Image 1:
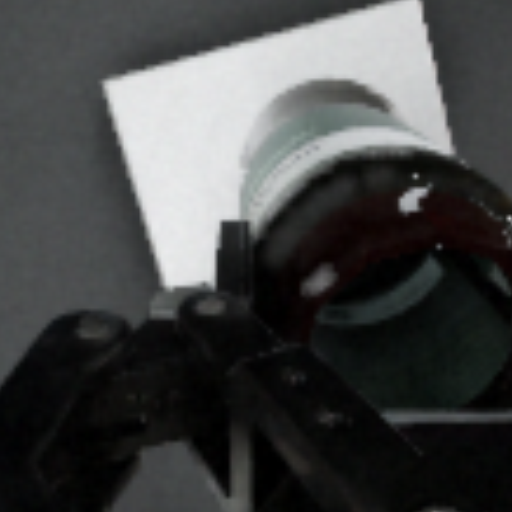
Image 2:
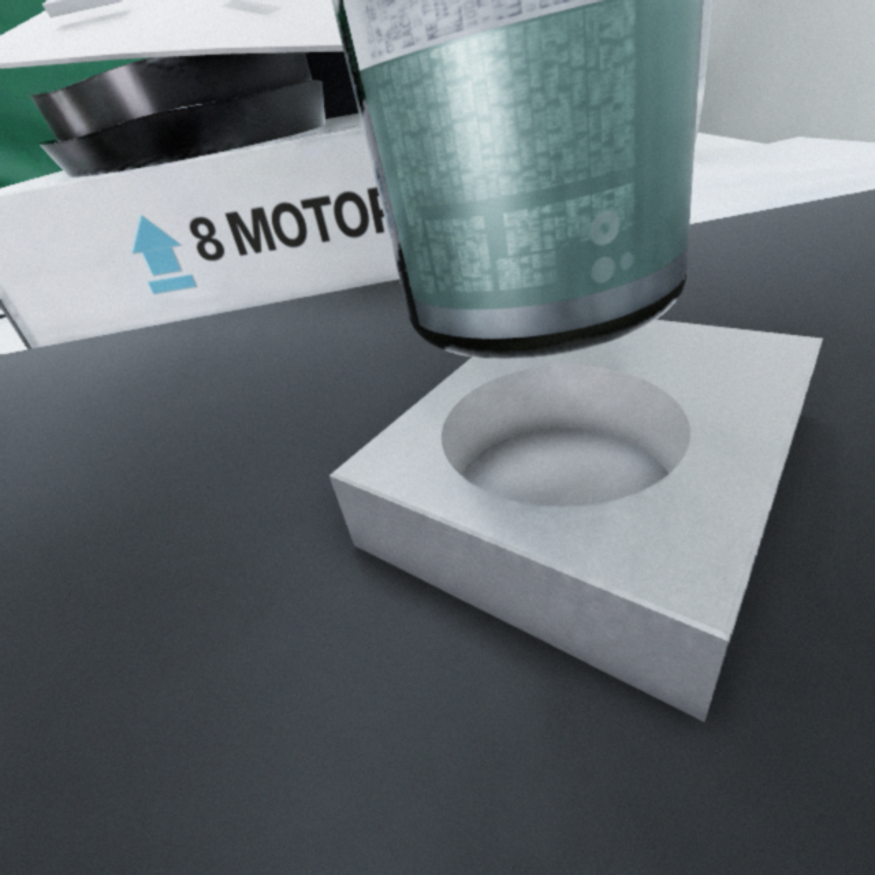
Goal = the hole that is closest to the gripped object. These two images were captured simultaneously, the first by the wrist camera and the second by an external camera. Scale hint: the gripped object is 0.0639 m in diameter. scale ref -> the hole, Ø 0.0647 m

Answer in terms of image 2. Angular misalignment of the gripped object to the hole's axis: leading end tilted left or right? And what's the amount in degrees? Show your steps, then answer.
Leading end at [540, 305]
50 mm back along its center line: [516, 57]
If it were straight, that would be at [530, 54]
The difference has a component of 14.1 px left
At about 5.41 px/mm, that's 14.1 / 5.41 = 2.6 mm
Its rear end leans asin(2.6 / 50) = 3° that way, so its leading end points right
Final answer: 3 deg right
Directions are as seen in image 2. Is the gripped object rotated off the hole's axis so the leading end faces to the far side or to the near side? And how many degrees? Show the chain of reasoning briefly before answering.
If it were straight, the gripped object would be seen about 68° from end-on
It's seen about 69° from end-on
Its rear end leans 69 - 68 = 1° to the far side, so its leading end points to the near side
Final answer: 1 deg to the near side
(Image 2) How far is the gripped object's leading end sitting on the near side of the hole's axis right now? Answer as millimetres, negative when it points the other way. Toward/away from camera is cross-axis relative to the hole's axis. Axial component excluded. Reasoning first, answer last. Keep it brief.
Leading end at [540, 305], hole at [558, 423]
Gap along the axis ≈ 32.2 mm
Pushed straight in, it lands at [545, 415]
Its miss has a component of 8.8 px to the far side
Scale that way ≈ 2.05 px/mm
Offset = 8.8 / 2.05 = 4.3 mm
Final answer: -4.3
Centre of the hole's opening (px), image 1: [328, 166]
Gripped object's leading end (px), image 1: [337, 199]
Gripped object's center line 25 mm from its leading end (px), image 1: [349, 221]
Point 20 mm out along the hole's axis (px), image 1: [335, 176]
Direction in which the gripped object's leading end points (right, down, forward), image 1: [-0.01, -0.23, 0.97]
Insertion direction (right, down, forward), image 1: [0.00, -0.17, 0.98]
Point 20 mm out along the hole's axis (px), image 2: [557, 357]
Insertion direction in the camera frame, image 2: [0.15, 0.80, 0.57]
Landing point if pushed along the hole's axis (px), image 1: [326, 181]
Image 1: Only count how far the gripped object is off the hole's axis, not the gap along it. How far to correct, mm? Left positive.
-0.8 mm
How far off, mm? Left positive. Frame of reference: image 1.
0.8 mm
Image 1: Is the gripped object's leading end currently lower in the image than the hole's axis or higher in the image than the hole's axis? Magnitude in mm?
5.5 mm lower
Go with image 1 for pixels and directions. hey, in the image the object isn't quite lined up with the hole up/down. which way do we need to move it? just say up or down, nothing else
up
